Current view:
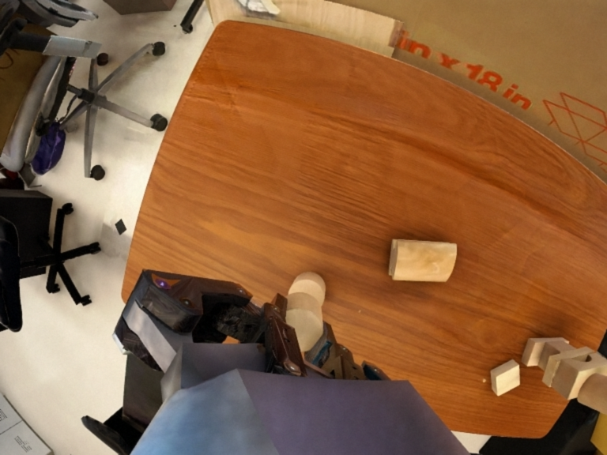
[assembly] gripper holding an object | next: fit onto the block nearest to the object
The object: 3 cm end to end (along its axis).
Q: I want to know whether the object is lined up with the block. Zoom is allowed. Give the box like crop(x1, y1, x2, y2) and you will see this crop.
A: crop(260, 240, 360, 340)
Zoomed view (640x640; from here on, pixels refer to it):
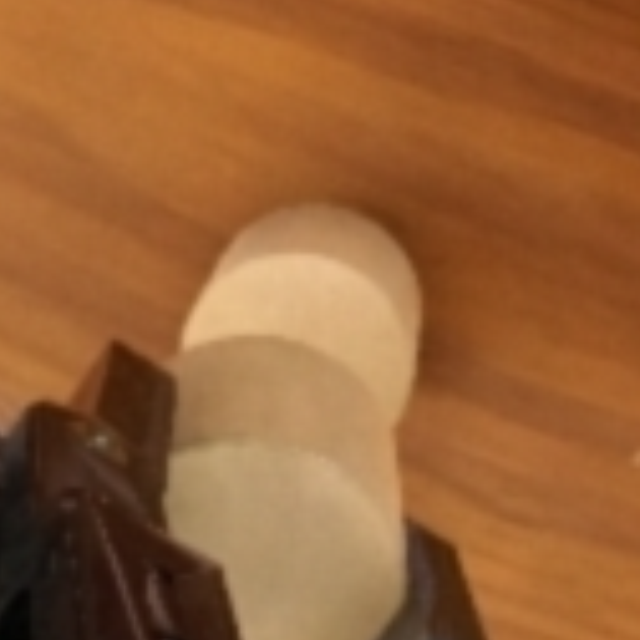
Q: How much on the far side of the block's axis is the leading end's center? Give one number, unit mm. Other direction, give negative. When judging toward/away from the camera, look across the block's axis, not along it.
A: 0
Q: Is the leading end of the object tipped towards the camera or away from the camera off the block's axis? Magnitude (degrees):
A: 1 degree towards
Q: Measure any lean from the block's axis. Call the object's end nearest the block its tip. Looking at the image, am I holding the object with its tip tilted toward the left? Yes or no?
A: Yes
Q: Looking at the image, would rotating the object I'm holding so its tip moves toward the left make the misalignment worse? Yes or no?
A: Yes
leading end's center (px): (255, 461)
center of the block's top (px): (295, 366)
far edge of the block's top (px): (256, 469)
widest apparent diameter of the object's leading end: 280 px
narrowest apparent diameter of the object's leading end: 250 px
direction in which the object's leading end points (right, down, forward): [0.03, -0.09, 1.00]
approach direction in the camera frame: [0.11, -0.04, 0.99]
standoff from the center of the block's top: 36 mm
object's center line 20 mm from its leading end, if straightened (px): (228, 531)
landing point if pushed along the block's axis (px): (292, 366)
